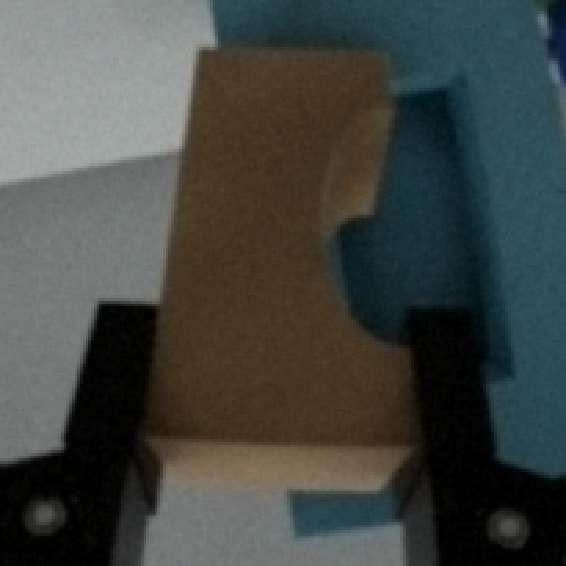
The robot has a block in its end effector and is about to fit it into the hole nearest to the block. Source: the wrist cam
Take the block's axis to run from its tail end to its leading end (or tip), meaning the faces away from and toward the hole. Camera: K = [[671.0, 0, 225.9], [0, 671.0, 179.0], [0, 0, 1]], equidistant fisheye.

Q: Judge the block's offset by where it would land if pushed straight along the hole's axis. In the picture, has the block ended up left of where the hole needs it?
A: Yes
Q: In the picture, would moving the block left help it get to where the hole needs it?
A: No
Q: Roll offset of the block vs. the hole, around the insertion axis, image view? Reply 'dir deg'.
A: cw 11
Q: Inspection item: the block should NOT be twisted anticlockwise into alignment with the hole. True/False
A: False
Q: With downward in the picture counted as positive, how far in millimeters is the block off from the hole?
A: +10.8 mm
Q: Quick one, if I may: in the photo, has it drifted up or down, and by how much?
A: Down, 10.8 mm
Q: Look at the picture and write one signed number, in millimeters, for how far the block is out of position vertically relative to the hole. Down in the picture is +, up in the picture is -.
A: +10.8 mm
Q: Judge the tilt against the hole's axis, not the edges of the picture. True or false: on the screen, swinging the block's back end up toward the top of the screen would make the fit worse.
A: True
